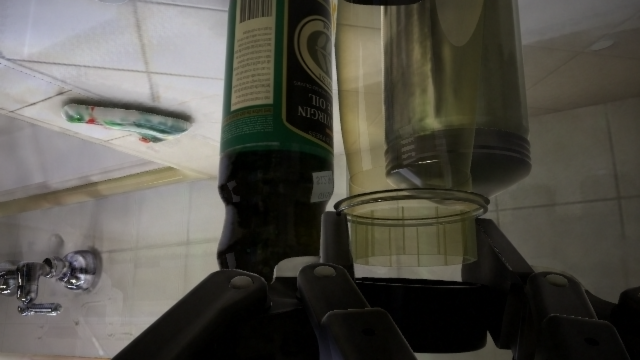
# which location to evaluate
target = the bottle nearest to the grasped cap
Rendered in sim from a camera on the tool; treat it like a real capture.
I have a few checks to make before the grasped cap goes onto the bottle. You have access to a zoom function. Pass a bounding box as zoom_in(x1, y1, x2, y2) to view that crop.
zoom_in(310, 130, 540, 360)
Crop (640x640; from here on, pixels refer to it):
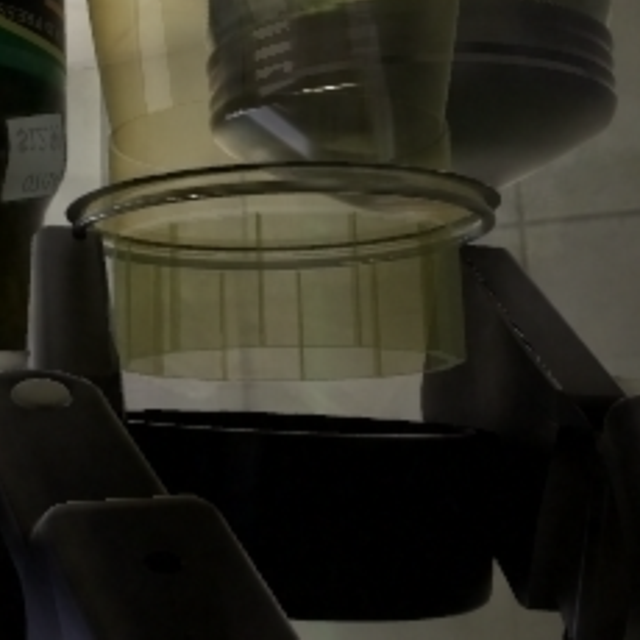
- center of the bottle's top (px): [284, 366]
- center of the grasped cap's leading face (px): [285, 420]
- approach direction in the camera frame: [0.00, -0.97, 0.25]
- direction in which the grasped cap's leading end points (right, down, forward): [0.04, -0.99, 0.12]
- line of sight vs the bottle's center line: 84.0 deg
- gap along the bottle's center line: 5.3 mm
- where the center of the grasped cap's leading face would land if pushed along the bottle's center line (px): [283, 366]
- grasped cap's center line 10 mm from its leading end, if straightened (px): [290, 524]
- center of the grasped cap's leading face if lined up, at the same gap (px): [286, 420]
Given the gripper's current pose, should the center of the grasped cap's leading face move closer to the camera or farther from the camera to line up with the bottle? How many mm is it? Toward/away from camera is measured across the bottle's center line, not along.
Hard to tell from this view: probably between 7.0 mm closer and 5.0 mm farther. A closer look or another angle would help.
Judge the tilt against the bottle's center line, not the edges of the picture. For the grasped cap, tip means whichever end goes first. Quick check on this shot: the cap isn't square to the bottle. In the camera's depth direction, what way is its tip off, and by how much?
Toward the camera, 6.9°
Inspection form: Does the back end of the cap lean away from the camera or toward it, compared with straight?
The back end leans 6.9° away from the camera.
